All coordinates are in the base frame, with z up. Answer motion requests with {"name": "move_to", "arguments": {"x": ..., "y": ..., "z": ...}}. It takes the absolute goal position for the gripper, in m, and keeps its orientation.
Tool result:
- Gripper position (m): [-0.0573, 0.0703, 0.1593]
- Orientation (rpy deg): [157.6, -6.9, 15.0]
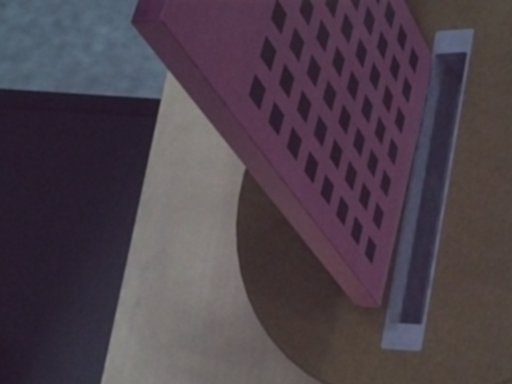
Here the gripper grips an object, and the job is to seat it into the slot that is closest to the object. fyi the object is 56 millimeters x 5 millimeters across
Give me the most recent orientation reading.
[157.6, -6.9, 15.0]

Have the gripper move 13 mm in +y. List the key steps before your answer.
Now at [-0.0573, 0.0703, 0.1593]
Move by [0.0000, 0.0130, 0.0000]
x: -0.0573 + 0.0000 = -0.0573
y: 0.0703 + 0.0130 = 0.0833
z: 0.1593 + 0.0000 = 0.1593
=> {"name": "move_to", "arguments": {"x": -0.0573, "y": 0.0833, "z": 0.1593}}
